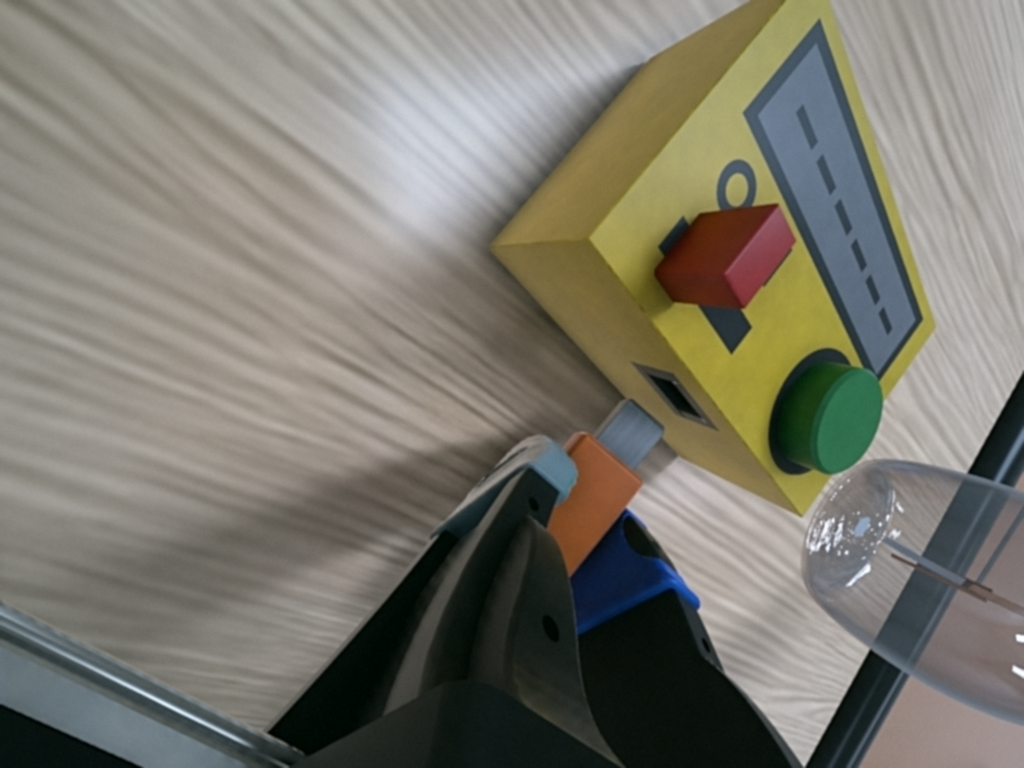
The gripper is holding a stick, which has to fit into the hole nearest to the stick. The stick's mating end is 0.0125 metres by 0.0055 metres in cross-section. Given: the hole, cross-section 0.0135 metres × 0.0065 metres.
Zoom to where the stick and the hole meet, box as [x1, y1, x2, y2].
[520, 330, 750, 560]
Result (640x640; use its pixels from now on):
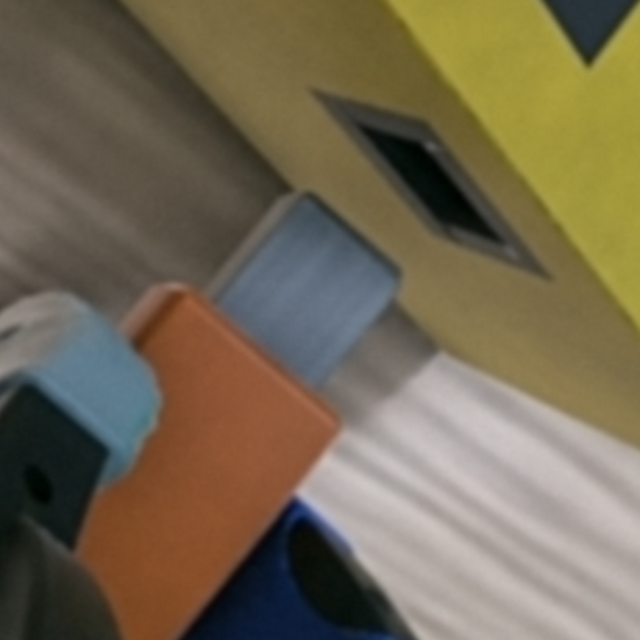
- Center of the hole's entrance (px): (430, 183)
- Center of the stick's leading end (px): (349, 229)
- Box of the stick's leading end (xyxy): [289, 184, 413, 275]
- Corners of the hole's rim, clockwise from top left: (359, 125), (421, 145), (501, 242), (437, 218)
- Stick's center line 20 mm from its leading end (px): (212, 397)
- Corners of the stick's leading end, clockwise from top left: (289, 185), (309, 184), (413, 275), (388, 272)
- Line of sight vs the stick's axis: 77°
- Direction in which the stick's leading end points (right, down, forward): [0.65, -0.76, 0.09]
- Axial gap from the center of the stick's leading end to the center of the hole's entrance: 7.0 mm
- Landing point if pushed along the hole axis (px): (395, 170)
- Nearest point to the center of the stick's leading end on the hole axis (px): (383, 244)
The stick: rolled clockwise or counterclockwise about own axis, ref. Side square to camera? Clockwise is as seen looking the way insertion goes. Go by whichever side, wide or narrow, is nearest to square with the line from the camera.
Clockwise
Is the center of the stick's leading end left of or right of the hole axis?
Left
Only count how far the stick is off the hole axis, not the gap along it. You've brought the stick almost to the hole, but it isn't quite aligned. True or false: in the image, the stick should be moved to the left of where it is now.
False
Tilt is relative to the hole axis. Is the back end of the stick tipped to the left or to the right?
left
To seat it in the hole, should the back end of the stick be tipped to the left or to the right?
right
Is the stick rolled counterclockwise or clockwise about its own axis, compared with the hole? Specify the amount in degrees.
27° counterclockwise
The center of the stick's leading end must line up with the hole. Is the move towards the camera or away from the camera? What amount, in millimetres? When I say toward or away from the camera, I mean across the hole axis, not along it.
2.8 mm towards
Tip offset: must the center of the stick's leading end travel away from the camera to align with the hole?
No
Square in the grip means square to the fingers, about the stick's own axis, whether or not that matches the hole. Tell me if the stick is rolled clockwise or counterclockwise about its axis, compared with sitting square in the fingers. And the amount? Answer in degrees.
14° counterclockwise
